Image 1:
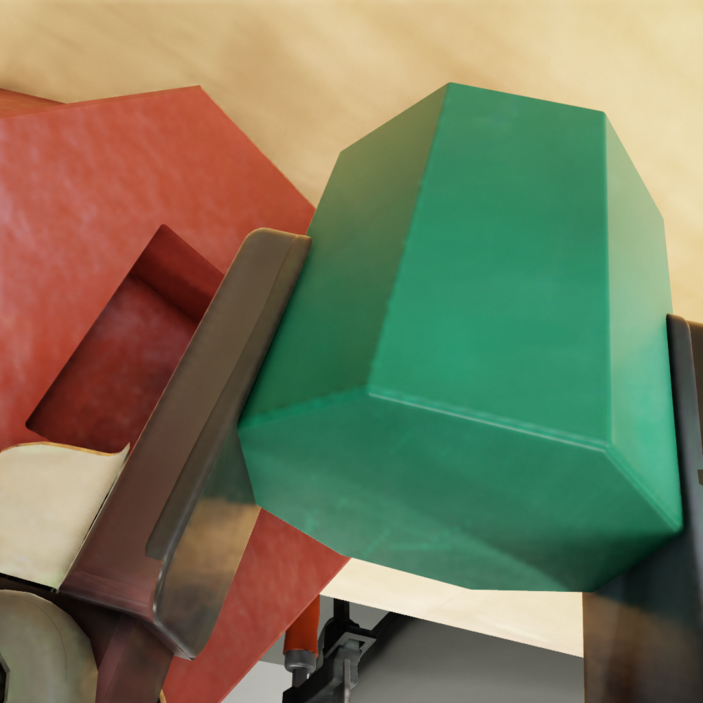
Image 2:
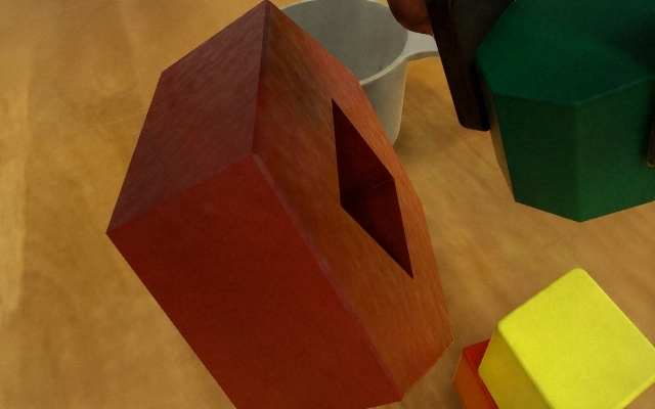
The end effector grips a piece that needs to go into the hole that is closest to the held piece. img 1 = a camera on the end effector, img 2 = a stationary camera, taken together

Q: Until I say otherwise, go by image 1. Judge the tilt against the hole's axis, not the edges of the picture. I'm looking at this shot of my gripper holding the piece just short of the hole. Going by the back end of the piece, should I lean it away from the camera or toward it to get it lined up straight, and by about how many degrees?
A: Toward the camera, 4°
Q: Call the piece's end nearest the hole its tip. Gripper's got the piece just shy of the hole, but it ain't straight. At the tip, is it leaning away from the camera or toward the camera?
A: Toward
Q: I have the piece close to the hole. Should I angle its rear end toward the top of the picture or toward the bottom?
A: Bottom
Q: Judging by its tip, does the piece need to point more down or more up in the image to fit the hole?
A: up
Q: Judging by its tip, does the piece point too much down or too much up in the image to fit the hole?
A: down
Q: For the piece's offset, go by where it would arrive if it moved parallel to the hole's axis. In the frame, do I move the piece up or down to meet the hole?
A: up
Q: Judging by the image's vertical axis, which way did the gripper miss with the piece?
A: Down
